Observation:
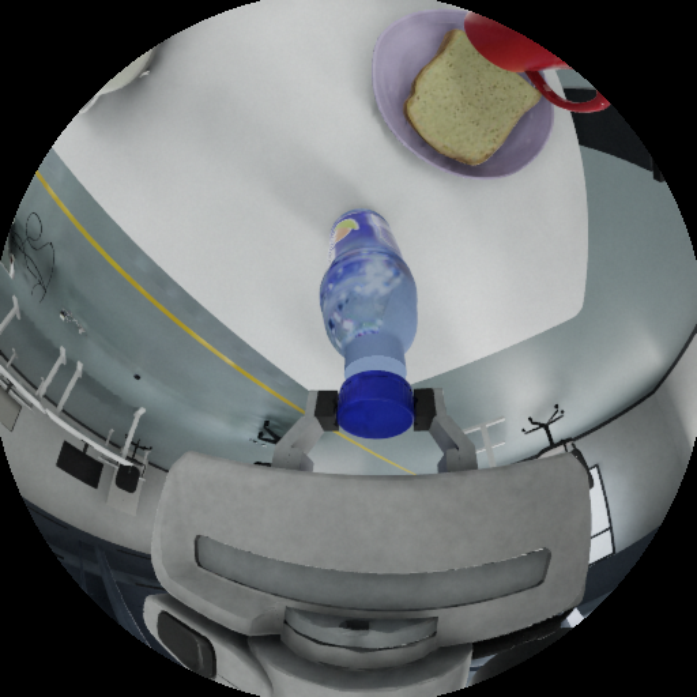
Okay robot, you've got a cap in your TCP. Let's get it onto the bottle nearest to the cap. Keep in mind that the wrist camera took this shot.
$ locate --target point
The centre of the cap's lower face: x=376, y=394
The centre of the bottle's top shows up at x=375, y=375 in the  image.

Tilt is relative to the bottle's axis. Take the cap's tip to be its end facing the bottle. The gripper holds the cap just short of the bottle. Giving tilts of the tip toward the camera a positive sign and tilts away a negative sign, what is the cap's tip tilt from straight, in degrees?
-7°
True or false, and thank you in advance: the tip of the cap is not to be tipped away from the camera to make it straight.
True
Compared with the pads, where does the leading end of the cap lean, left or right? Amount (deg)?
1° left
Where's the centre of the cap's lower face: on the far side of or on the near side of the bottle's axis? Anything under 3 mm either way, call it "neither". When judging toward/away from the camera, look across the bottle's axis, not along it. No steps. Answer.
Far side
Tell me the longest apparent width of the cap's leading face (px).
73
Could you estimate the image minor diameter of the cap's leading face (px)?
45
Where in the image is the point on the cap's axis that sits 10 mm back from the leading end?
x=375, y=409
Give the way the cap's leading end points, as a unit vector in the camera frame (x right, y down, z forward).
[0.08, -0.66, 0.74]
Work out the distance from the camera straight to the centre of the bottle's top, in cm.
13.6 cm
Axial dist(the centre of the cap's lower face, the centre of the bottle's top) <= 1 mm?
No
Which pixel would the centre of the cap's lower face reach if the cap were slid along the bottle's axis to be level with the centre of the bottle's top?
x=375, y=382
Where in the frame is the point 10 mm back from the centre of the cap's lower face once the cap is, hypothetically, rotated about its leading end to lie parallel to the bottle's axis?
x=377, y=410
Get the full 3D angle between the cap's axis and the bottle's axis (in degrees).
7
